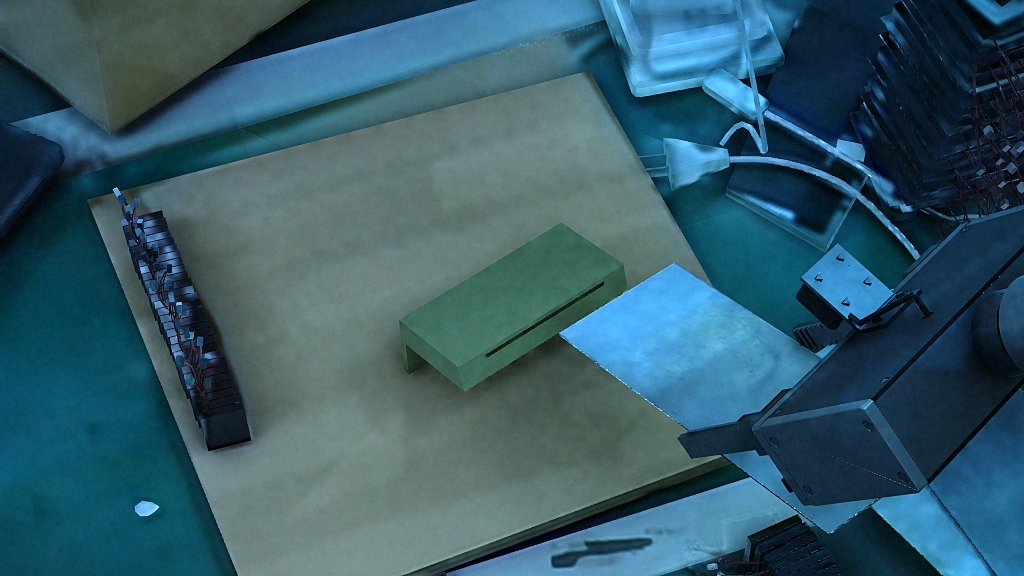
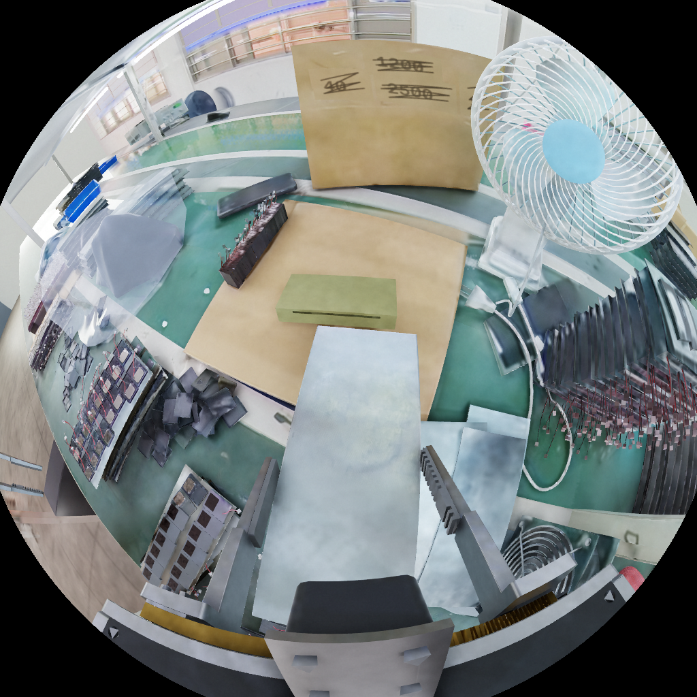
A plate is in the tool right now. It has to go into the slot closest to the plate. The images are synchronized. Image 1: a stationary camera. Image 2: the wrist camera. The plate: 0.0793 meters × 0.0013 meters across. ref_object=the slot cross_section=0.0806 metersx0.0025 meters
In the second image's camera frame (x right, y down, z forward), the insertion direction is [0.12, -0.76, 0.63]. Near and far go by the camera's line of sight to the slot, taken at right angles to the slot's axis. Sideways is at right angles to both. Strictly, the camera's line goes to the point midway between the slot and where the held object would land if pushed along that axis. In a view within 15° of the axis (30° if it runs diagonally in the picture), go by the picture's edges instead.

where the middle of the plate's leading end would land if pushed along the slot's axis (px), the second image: [369, 307]
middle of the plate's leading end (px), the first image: [617, 298]
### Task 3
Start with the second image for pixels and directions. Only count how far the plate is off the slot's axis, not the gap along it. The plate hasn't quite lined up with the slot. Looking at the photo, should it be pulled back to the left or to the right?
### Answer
It should be pulled back to the left.
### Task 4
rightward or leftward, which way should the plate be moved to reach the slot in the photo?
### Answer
leftward
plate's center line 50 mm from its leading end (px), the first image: [677, 339]
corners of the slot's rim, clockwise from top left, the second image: [292, 311], [380, 316], [380, 318], [292, 313]
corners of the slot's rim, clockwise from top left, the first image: [485, 354], [603, 281], [604, 284], [486, 358]
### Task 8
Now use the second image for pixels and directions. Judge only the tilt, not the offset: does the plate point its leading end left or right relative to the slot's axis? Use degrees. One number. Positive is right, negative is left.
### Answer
0
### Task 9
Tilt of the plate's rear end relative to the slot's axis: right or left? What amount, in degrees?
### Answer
0°
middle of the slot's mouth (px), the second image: [335, 314]
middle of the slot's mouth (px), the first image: [545, 319]
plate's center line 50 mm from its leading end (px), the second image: [361, 383]
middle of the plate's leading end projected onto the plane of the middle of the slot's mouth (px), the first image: [586, 276]
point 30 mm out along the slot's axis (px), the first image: [579, 344]
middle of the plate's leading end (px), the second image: [367, 330]
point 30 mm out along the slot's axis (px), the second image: [329, 339]
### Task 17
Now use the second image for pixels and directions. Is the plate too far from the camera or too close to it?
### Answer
Too close to the camera, by 14.7 mm.
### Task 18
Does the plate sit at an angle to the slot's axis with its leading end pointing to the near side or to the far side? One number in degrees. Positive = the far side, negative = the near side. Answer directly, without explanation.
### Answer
0
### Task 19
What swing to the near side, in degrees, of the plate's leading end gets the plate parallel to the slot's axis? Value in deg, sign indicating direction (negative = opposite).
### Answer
0
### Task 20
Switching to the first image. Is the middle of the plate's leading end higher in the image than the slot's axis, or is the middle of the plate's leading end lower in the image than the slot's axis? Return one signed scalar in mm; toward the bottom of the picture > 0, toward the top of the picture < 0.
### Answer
-31.3
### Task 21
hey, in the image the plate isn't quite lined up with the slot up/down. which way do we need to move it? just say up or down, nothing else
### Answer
down
